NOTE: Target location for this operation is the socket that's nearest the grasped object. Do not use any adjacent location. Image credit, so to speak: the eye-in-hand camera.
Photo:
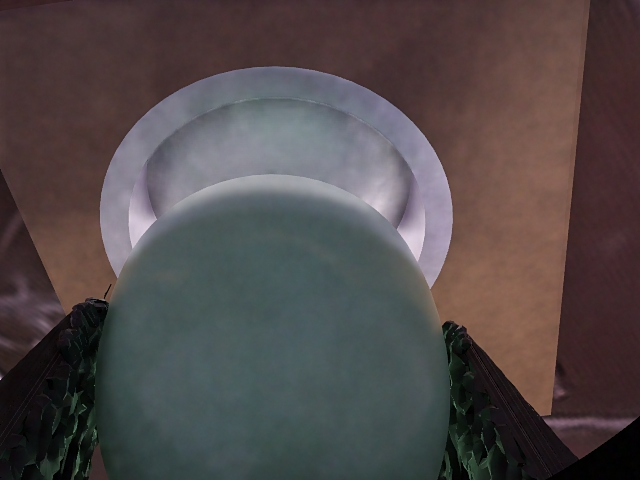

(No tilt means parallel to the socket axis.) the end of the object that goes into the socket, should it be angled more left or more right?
right
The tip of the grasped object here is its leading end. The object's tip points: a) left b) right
a
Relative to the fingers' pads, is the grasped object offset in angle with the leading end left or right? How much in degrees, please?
1° left
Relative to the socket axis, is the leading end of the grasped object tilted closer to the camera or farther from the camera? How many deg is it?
18° farther
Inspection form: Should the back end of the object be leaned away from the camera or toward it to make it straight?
The back end should be leaned 18° away from the camera.
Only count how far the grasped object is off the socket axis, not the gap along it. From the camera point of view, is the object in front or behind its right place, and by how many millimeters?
Behind, 3.7 mm
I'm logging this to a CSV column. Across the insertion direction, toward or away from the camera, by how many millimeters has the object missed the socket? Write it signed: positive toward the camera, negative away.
-3.7
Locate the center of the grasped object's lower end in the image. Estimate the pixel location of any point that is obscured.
(273, 330)
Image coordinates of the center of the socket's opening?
(278, 236)
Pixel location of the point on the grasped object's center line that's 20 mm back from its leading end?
(275, 380)
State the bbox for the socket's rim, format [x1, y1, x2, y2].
[129, 97, 424, 345]
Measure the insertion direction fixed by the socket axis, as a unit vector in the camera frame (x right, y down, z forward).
[-0.04, -0.56, 0.83]
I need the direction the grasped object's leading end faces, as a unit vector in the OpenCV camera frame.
[-0.08, -0.28, 0.96]
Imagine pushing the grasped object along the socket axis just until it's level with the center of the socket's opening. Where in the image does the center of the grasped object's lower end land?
(275, 250)
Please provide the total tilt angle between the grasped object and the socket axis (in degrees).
18
